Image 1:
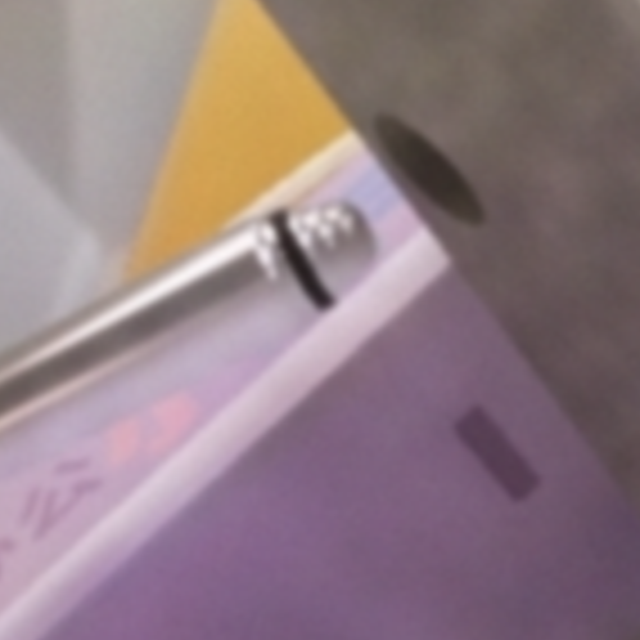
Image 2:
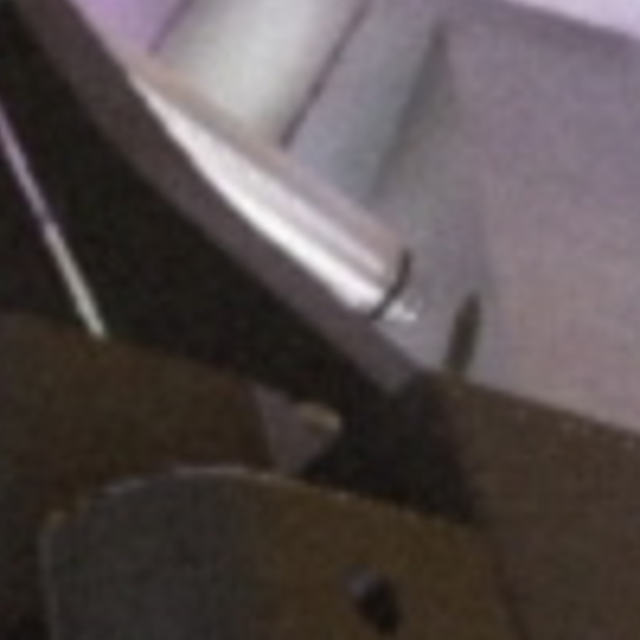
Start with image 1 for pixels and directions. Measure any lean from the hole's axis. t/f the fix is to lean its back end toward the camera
true

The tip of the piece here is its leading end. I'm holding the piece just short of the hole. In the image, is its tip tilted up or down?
Down

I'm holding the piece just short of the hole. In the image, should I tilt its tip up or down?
Up

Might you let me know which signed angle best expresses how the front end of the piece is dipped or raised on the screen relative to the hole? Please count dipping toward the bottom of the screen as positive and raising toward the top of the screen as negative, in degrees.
+15°

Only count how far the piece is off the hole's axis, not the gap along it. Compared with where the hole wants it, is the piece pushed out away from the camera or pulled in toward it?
Pushed out

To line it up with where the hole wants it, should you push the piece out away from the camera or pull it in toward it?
Pull in
